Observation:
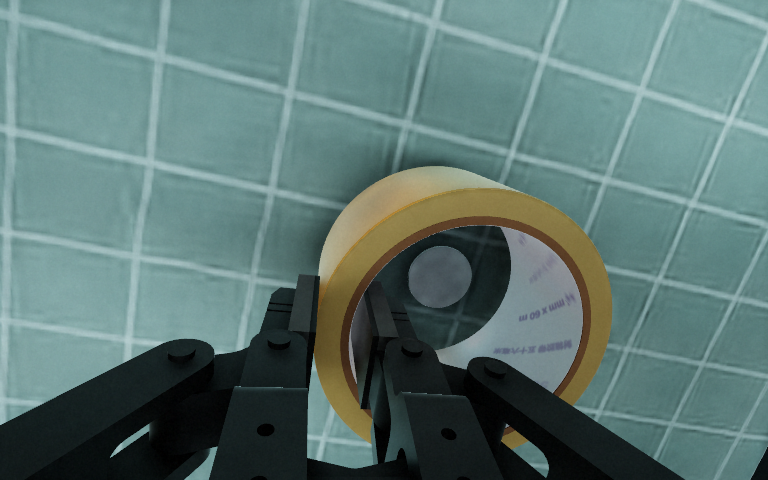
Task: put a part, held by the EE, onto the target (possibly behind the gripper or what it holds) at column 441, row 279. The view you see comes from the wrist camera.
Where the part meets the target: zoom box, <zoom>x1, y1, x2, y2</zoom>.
<zoom>240, 90, 550, 400</zoom>
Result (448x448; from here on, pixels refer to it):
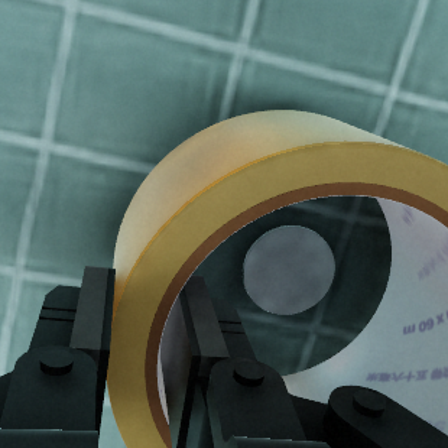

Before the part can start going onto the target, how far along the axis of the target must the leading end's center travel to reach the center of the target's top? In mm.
0.4 mm

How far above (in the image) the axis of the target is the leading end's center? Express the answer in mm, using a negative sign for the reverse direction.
2.2

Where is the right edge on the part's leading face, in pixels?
(423, 262)

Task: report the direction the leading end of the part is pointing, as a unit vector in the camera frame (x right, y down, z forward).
[-0.12, -0.29, 0.95]

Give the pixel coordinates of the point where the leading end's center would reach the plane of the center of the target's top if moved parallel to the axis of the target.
(273, 268)

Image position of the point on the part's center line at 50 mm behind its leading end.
(325, 353)

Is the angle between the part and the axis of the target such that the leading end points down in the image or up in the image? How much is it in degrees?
0 deg

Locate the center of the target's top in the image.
(291, 274)

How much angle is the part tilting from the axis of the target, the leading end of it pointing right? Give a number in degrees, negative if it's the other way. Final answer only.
0
